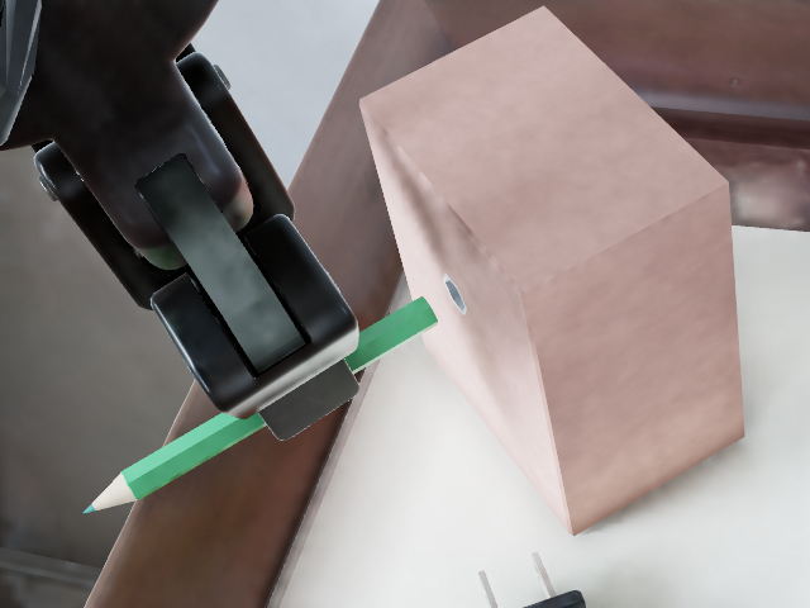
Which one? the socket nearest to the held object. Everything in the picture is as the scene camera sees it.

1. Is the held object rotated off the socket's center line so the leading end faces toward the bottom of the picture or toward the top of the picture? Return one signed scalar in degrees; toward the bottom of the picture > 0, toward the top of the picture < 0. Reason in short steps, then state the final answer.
Leading end at [431, 309]
50 mm back along its center line: [236, 423]
If it were straight, that would be at [233, 416]
The difference has a component of 7.5 px toward the bottom of the picture
At about 4.57 px/mm, that's 7.5 / 4.57 = 1.6 mm
Its tail end leans asin(1.6 / 50) = 2° that way, so its leading end points toward the top of the picture
=> -2
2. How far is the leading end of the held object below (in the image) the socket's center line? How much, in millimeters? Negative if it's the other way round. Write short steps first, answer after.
Leading end at [431, 309], socket at [454, 294]
Gap along the axis ≈ 6.0 mm
Pushed straight in, it lands at [454, 297]
Its miss has a component of 2.1 px toward the bottom of the picture
Scale that way ≈ 4.48 px/mm
Offset = 2.1 / 4.48 = 0.5 mm
=> +0.5
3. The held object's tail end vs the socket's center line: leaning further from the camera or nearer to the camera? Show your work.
If it were straight, the held object would be seen about 78° from end-on
It's seen about 83° from end-on
Its tail end leans 83 - 78 = 5° further from the camera, so its leading end points nearer to the camera
=> further
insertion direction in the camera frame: [0.86, -0.46, 0.20]
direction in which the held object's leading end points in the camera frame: [0.86, -0.50, 0.11]
